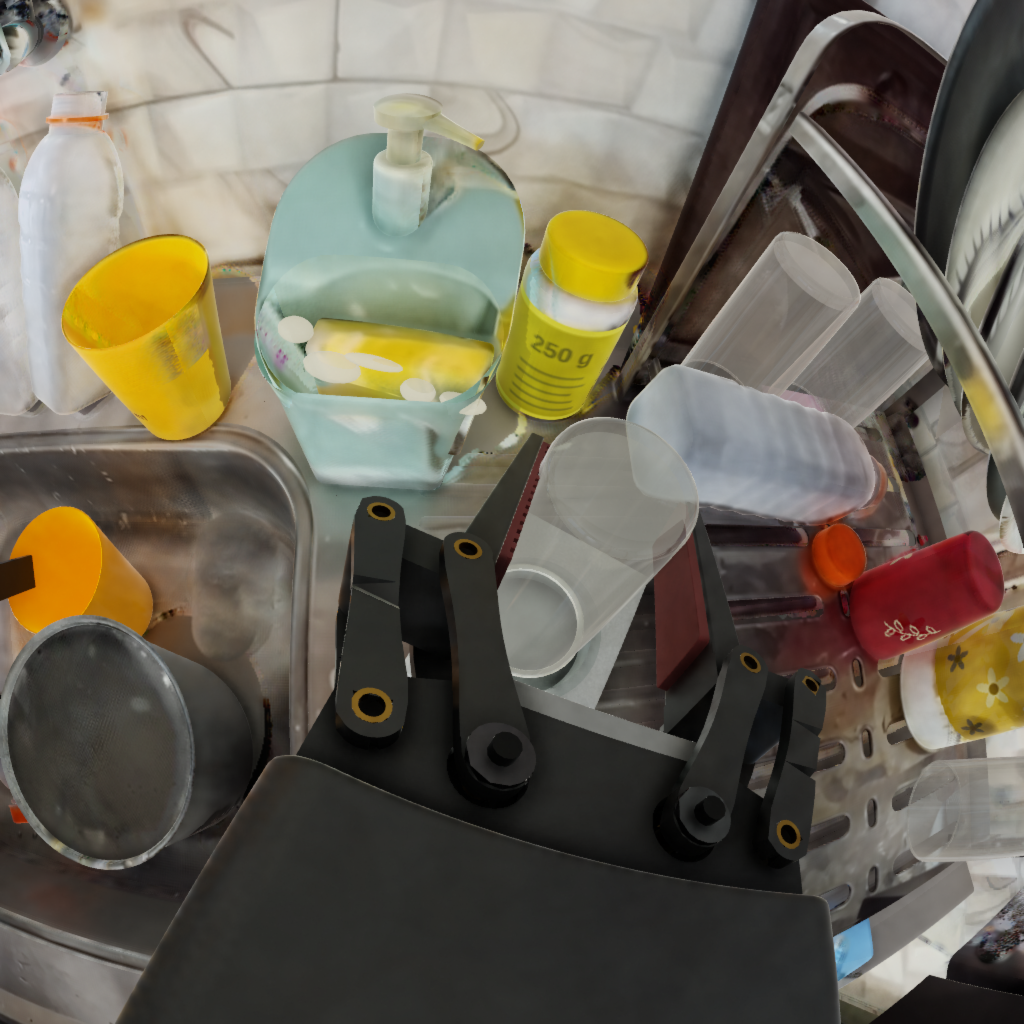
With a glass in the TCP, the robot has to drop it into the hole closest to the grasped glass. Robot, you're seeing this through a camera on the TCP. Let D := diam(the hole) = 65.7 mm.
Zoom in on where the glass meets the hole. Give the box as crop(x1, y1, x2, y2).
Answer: crop(360, 380, 710, 730)
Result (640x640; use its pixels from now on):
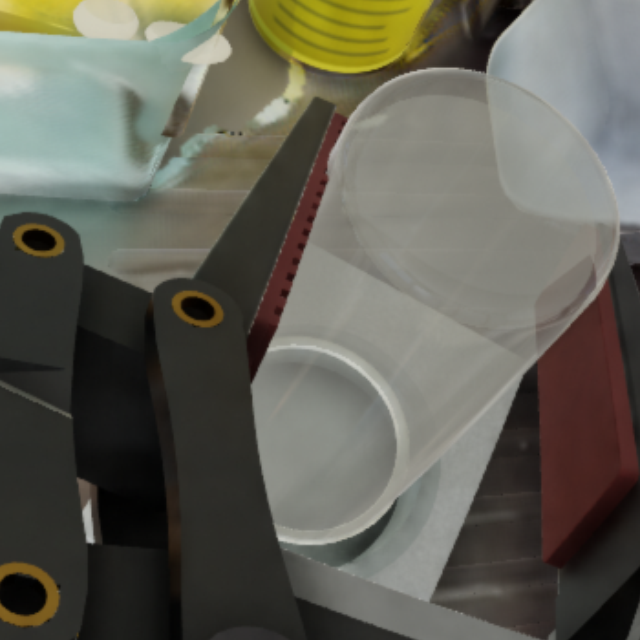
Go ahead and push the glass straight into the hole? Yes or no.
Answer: No. Swing the glass's rear end 6 degrees toward the bottom of the picture, pivoting on its leading end. Move the glass 3.5 mm to the right and 3.0 mm toward the bottom of the picture. Then slide it straight in.
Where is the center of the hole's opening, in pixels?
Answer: [311, 453]
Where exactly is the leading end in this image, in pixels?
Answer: [303, 438]
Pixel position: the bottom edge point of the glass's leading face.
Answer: [306, 545]
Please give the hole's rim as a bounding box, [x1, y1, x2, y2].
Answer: [194, 342, 422, 570]
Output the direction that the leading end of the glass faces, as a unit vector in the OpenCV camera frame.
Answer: [-0.21, 0.50, 0.84]
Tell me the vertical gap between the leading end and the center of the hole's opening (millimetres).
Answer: 4.9 mm
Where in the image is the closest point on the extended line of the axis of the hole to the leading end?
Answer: [315, 449]
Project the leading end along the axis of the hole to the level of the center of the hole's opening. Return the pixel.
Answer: [299, 442]
